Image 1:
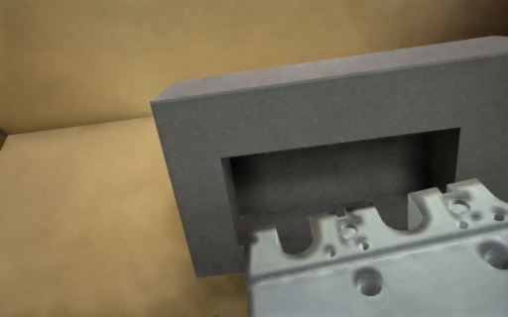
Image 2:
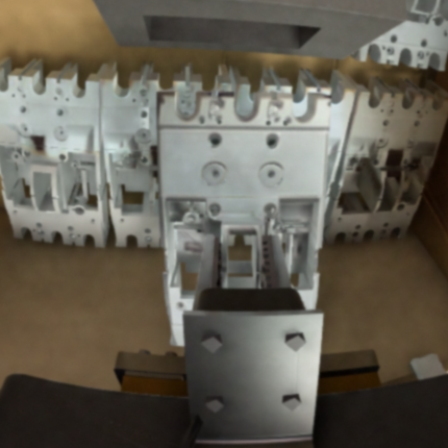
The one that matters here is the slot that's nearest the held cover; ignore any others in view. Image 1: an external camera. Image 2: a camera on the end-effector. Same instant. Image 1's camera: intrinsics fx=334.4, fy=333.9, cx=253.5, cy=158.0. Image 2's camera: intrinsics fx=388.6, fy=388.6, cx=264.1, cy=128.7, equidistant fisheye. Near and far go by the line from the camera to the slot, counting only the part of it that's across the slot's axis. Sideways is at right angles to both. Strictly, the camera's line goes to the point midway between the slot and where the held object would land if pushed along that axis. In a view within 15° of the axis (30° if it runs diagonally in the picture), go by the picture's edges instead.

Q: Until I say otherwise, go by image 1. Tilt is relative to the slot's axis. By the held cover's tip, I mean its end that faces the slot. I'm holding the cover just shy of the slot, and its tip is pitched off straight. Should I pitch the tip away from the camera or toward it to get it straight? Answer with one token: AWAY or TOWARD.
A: AWAY
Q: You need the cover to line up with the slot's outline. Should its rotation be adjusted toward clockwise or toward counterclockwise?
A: It should be adjusted toward clockwise.
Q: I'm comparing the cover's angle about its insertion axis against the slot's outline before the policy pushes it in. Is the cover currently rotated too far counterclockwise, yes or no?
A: Yes.
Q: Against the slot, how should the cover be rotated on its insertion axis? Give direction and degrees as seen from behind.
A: Clockwise 7.0°
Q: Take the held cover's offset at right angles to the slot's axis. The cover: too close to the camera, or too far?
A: Too far
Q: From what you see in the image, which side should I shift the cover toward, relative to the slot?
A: The left
